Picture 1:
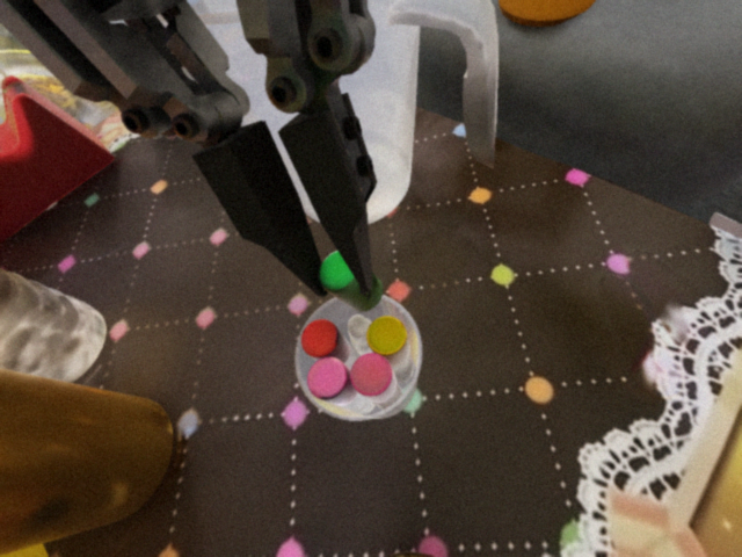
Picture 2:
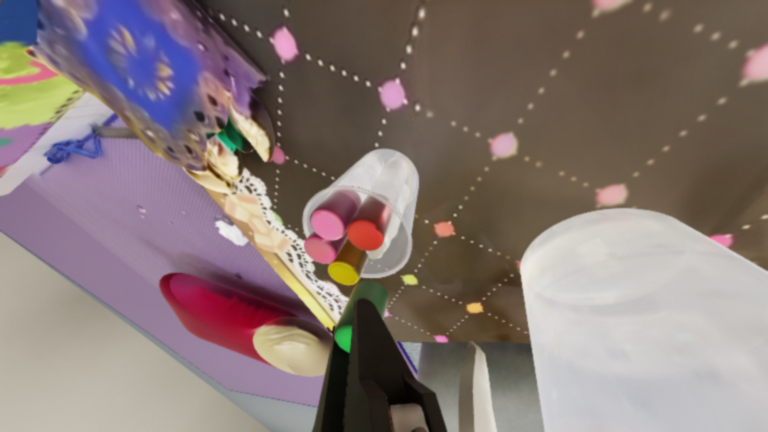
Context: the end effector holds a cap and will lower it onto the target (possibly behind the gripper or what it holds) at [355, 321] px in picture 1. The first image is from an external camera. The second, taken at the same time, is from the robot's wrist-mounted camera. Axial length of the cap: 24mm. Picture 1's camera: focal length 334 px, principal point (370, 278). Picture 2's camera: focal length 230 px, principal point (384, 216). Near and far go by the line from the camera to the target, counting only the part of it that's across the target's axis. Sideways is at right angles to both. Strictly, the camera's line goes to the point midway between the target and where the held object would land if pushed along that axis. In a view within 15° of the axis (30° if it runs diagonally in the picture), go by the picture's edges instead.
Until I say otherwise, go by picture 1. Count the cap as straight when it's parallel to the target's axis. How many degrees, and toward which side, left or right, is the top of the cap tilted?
12 degrees, left
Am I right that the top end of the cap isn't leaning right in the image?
Yes
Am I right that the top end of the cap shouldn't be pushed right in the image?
No
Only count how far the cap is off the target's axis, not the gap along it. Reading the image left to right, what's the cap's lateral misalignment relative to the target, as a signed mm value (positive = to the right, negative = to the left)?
+8.7 mm
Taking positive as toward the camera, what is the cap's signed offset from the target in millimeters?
-3.1 mm
